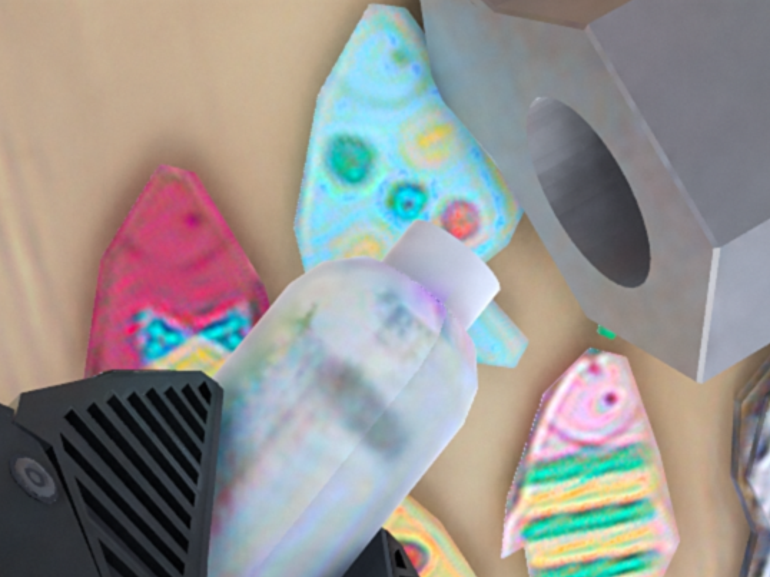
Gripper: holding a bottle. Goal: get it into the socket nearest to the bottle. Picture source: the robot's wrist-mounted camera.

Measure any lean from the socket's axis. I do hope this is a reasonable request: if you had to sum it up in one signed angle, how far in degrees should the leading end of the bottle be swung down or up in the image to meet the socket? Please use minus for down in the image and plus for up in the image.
-21°
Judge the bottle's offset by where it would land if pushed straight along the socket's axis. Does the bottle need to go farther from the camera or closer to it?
Farther from the camera, by 9 mm.
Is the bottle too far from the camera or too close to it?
Too close to the camera, by 9 mm.
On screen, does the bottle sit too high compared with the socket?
Yes
